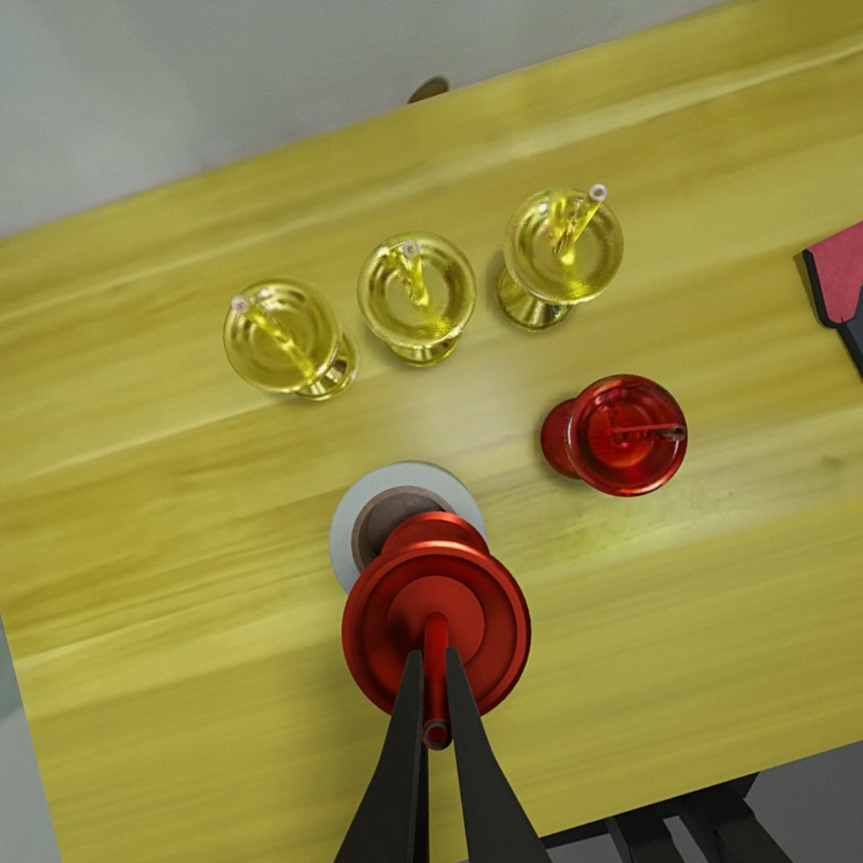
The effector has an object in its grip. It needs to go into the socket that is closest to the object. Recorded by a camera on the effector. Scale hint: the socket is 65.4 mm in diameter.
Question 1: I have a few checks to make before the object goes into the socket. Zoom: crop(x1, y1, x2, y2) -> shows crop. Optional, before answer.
crop(280, 470, 660, 850)
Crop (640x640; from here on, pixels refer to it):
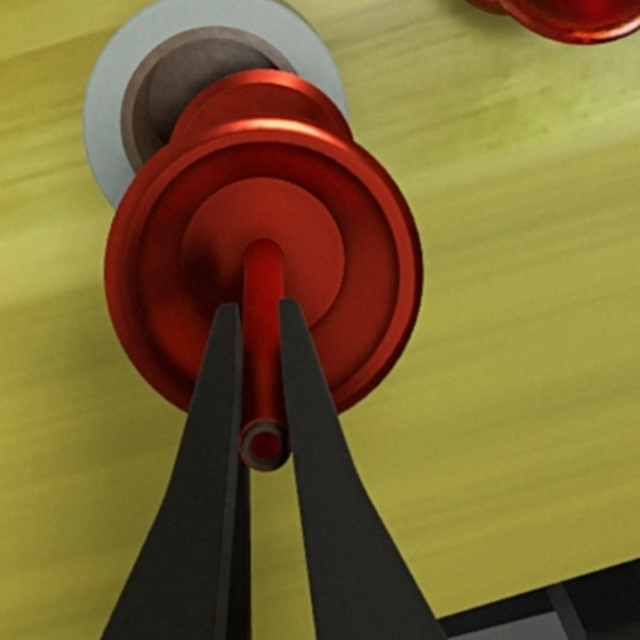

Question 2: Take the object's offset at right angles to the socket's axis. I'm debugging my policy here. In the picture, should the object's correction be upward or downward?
Upward

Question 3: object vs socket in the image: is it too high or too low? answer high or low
low

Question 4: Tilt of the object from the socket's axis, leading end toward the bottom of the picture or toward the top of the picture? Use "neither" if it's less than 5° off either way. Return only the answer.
neither

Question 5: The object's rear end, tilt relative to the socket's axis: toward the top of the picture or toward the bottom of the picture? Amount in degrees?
1° down

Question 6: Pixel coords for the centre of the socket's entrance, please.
(215, 121)

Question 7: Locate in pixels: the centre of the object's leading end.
(262, 163)

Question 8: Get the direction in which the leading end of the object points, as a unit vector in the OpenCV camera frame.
[0.01, 0.01, 1.00]

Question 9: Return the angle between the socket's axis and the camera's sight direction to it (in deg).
15

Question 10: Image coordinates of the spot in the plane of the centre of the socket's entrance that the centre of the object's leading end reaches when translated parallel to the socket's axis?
(262, 136)

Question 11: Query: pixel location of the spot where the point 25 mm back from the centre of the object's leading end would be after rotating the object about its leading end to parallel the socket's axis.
(261, 189)

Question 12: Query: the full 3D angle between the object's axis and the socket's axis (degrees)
1
